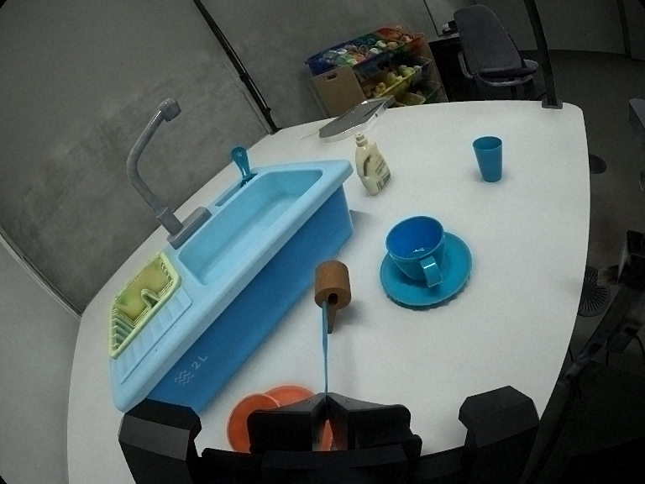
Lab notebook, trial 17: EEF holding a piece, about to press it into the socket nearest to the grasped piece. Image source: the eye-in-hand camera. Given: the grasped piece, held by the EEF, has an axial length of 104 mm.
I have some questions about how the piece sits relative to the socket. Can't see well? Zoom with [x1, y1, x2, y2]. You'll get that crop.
[260, 270, 360, 370]
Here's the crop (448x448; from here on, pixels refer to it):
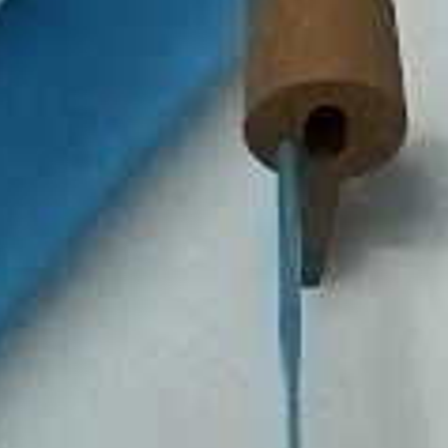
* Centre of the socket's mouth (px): (325, 133)
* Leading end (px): (286, 146)
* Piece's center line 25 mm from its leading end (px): (288, 252)
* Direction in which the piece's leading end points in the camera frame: [-0.01, -0.63, 0.78]
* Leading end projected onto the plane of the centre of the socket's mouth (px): (286, 139)
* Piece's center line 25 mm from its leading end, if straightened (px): (289, 252)
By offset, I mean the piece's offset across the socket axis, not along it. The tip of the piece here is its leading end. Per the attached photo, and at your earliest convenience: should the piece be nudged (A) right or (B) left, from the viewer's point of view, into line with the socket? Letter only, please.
A
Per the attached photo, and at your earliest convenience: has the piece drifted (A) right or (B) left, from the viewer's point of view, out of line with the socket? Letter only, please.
B
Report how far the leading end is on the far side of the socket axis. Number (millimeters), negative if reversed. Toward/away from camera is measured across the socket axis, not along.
1.4
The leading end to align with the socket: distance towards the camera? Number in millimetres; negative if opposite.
1.4
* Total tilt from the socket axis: 0 deg
